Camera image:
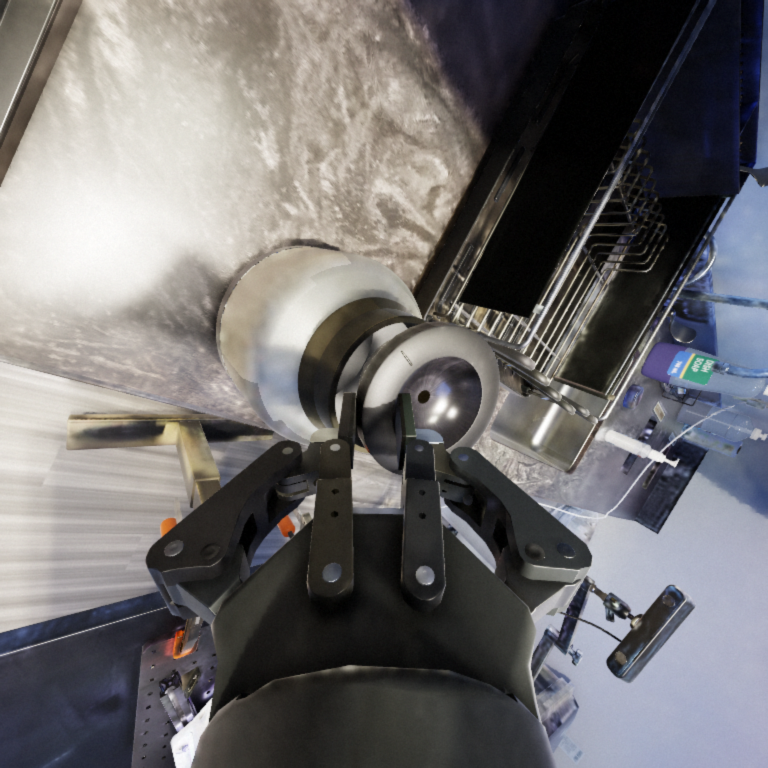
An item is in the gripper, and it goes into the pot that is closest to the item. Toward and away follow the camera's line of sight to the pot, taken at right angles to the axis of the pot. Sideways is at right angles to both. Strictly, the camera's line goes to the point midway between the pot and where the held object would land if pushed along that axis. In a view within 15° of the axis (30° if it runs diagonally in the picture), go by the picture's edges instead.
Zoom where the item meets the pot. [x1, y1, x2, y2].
[280, 240, 560, 520]
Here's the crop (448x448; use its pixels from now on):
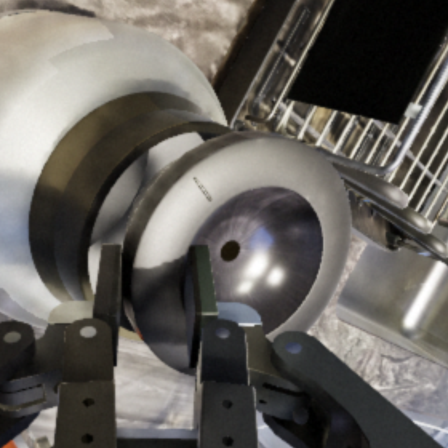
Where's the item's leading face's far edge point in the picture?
(247, 259)
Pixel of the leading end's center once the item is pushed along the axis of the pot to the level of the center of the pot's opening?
(186, 222)
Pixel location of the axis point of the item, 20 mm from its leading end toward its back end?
(222, 245)
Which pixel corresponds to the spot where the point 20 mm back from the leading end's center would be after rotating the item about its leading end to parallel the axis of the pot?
(229, 246)
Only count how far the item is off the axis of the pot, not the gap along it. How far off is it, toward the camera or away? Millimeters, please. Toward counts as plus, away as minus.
+4.5 mm
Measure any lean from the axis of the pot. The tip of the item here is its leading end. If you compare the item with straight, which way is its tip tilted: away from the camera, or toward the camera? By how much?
Away from the camera, 9 degrees
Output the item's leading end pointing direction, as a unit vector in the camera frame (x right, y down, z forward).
[-0.44, -0.33, 0.84]
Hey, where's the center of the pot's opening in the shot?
(185, 238)
